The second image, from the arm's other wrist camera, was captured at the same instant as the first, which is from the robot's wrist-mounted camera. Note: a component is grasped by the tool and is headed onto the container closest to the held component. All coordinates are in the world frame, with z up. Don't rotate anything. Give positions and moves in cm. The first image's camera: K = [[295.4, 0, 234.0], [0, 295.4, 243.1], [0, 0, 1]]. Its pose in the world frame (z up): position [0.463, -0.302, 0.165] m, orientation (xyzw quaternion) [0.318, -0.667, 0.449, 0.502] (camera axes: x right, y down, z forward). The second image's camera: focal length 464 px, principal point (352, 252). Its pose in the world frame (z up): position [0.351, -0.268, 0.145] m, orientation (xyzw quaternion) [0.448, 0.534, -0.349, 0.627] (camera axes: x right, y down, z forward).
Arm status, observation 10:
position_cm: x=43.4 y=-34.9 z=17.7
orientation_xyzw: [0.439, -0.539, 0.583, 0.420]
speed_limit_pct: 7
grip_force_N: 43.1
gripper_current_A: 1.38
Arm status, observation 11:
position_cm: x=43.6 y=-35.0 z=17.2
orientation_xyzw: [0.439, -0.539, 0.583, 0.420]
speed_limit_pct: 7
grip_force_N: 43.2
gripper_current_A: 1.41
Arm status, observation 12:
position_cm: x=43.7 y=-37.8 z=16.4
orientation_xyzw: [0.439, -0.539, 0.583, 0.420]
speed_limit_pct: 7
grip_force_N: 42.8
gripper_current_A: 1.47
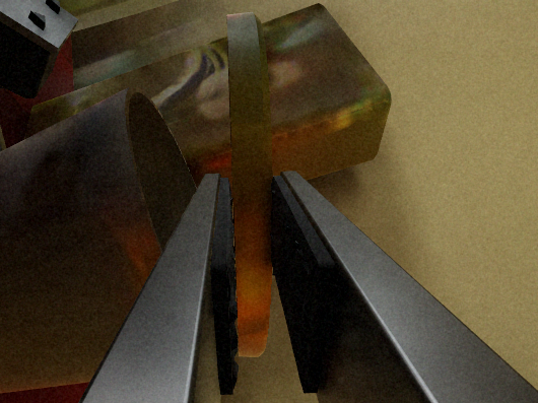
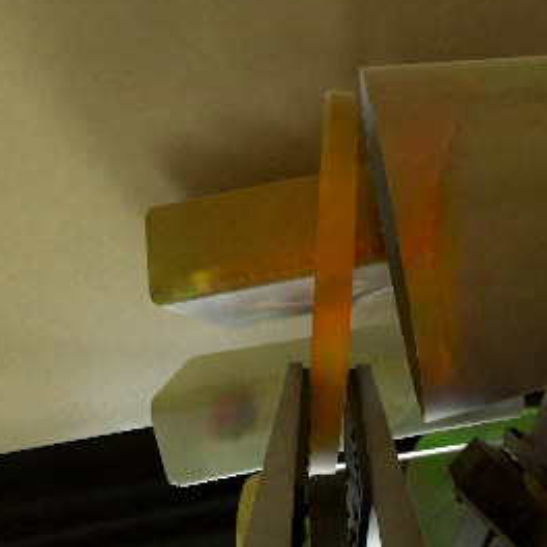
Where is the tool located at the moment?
x=43.7 y=-37.8 z=16.4
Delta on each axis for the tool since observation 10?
x=0.3 y=-2.9 z=-1.3
